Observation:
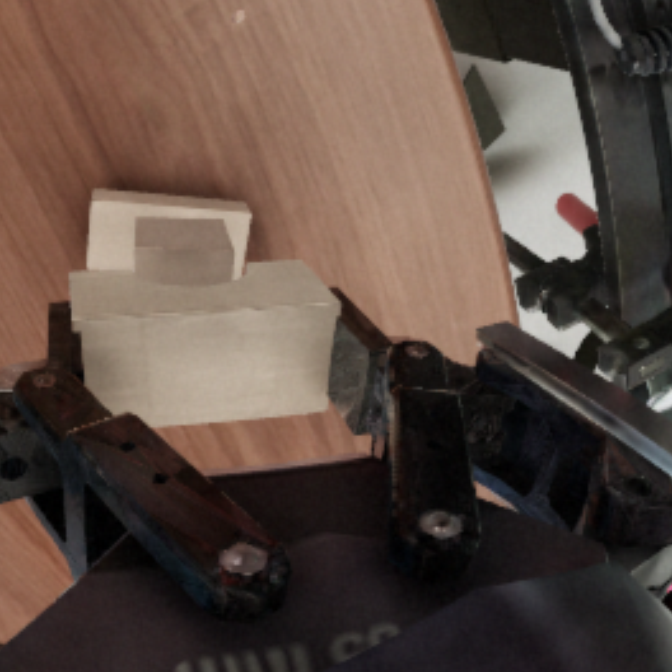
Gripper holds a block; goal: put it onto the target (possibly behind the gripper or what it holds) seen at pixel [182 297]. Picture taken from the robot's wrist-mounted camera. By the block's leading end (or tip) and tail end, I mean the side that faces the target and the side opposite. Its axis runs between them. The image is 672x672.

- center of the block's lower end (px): [188, 316]
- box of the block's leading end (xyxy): [69, 258, 301, 372]
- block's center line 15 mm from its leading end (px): [199, 342]
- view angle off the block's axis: 27°
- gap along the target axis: 20 mm
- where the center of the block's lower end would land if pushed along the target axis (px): [184, 286]
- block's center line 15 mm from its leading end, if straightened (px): [191, 344]
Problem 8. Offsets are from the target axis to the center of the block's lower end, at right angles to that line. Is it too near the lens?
Yes
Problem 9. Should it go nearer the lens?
No
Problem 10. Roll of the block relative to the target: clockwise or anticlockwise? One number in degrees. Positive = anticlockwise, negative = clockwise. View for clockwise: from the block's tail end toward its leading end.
2
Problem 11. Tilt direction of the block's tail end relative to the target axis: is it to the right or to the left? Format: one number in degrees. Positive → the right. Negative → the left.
7
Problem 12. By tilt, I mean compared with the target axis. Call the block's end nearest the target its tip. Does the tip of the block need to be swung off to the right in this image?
Yes.
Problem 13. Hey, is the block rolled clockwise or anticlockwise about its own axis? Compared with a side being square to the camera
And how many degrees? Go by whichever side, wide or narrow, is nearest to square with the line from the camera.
clockwise, 22°
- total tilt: 7°
